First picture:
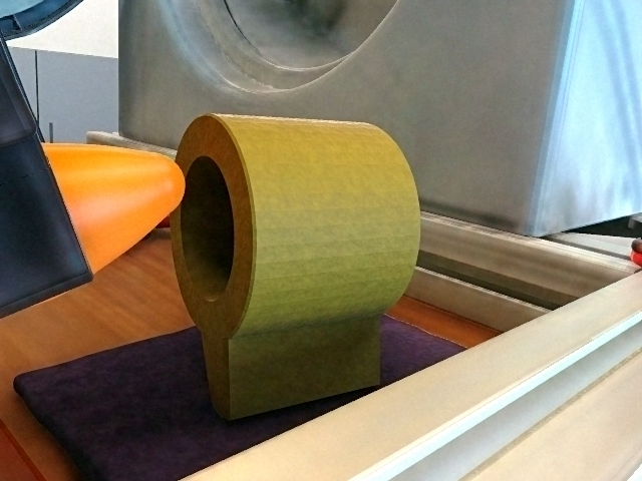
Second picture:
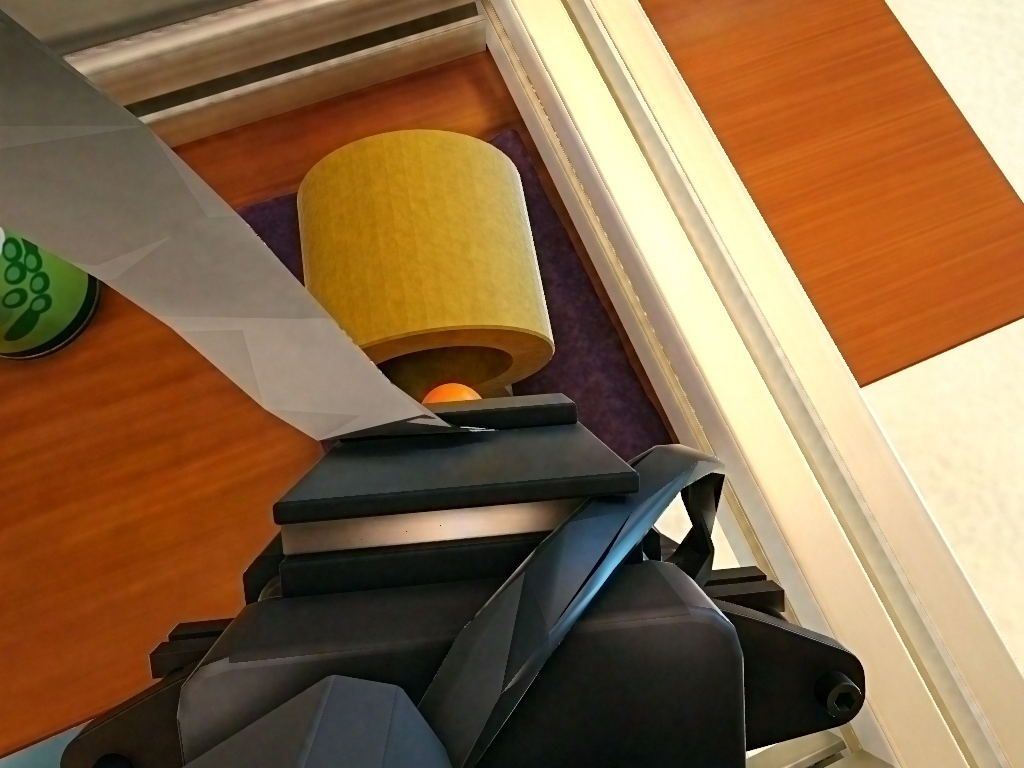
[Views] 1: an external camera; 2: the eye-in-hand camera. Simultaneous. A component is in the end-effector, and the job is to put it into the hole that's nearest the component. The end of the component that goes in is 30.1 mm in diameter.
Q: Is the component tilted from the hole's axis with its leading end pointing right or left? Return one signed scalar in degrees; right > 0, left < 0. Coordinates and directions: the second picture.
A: 1

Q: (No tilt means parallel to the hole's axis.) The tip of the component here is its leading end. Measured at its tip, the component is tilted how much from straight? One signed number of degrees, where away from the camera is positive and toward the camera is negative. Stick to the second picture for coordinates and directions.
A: -18°

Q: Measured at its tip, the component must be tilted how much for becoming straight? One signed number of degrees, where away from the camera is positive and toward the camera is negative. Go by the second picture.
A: +18°

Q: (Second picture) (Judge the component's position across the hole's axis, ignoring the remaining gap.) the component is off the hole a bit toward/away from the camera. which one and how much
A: toward, 13.8 mm

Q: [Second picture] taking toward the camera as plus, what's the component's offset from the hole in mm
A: +13.8 mm

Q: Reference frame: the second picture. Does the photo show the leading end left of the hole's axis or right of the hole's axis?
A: right

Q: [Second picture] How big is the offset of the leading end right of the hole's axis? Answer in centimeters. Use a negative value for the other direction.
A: 0.18
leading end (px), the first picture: (182, 175)
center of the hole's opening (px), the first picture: (204, 229)
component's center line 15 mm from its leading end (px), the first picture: (118, 195)
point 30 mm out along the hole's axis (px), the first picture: (74, 235)
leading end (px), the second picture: (448, 383)
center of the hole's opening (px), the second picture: (438, 373)
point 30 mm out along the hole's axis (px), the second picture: (457, 500)
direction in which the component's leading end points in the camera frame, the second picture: [-0.13, -0.99, -0.05]
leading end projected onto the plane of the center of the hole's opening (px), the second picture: (443, 353)
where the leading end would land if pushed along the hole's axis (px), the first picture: (210, 175)

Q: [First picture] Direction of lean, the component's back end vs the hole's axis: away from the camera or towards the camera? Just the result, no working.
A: away

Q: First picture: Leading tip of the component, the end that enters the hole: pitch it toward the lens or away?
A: Away
